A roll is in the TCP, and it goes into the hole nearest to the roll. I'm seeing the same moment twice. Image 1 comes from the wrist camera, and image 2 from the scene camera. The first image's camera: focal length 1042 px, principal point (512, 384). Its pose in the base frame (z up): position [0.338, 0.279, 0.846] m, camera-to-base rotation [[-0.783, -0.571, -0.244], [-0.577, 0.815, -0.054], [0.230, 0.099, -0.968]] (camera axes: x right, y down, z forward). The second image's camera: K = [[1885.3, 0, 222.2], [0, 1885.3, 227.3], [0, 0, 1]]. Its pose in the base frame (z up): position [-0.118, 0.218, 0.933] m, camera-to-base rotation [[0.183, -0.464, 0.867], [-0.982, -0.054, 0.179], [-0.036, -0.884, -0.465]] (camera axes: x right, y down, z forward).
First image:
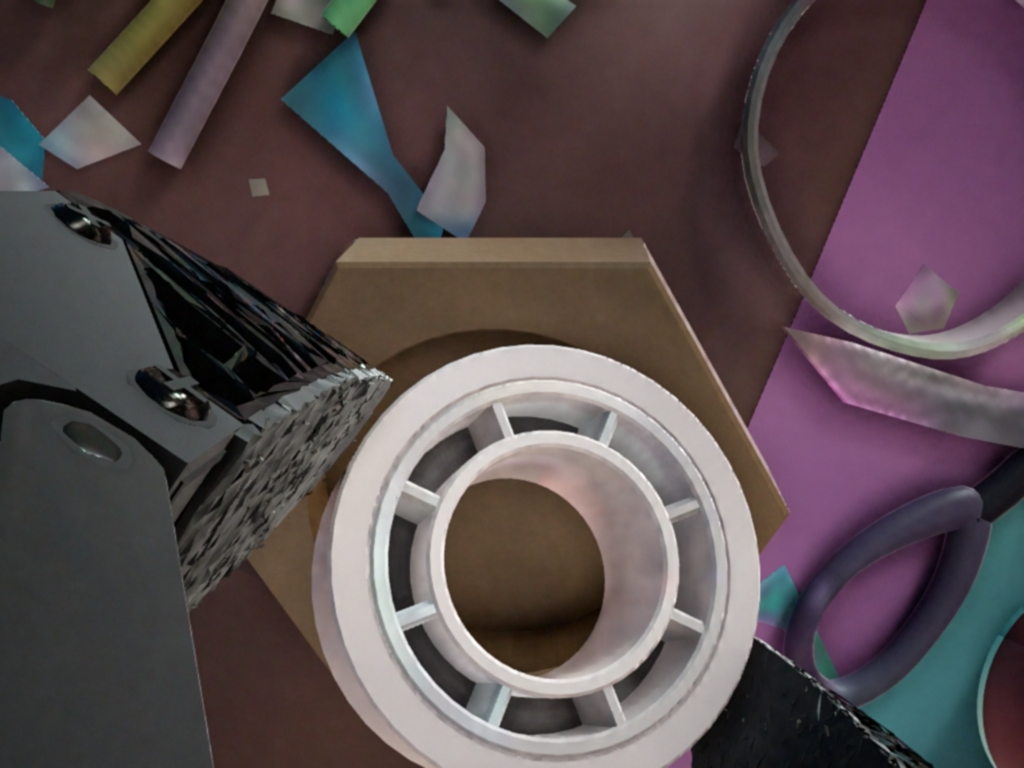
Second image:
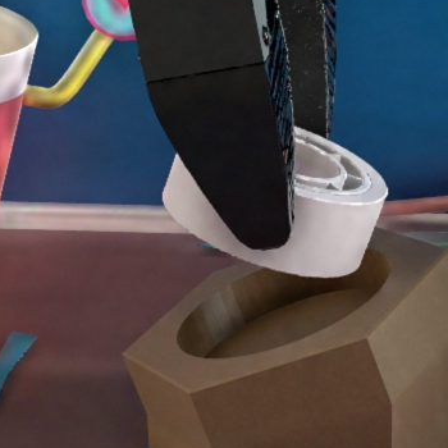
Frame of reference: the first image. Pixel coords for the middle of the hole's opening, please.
(495, 511)
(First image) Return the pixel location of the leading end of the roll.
(510, 577)
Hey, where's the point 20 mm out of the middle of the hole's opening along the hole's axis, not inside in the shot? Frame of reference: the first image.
(486, 577)
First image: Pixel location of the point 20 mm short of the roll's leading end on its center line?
(556, 559)
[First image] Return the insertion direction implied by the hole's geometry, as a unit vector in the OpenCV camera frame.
[0.04, -0.32, 0.95]
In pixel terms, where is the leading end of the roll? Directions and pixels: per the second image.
(261, 228)
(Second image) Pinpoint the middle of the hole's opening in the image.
(282, 300)
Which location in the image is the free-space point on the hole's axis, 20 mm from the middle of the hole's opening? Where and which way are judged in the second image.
(255, 231)
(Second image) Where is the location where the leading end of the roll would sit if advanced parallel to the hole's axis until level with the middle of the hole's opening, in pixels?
(290, 302)
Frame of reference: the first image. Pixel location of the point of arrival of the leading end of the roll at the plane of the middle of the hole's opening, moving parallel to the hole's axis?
(516, 508)
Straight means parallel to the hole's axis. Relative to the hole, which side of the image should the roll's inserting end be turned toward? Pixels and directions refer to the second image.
Right
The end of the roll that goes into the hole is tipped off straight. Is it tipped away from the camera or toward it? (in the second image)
away
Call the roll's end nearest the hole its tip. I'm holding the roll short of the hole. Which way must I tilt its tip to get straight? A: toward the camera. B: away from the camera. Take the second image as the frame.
A
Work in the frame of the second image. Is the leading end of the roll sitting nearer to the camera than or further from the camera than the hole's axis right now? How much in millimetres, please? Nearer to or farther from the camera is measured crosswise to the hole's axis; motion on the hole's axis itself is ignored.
nearer, 2.8 mm
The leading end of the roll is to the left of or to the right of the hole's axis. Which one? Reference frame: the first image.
right
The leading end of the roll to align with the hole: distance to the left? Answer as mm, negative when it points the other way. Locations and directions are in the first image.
3.1
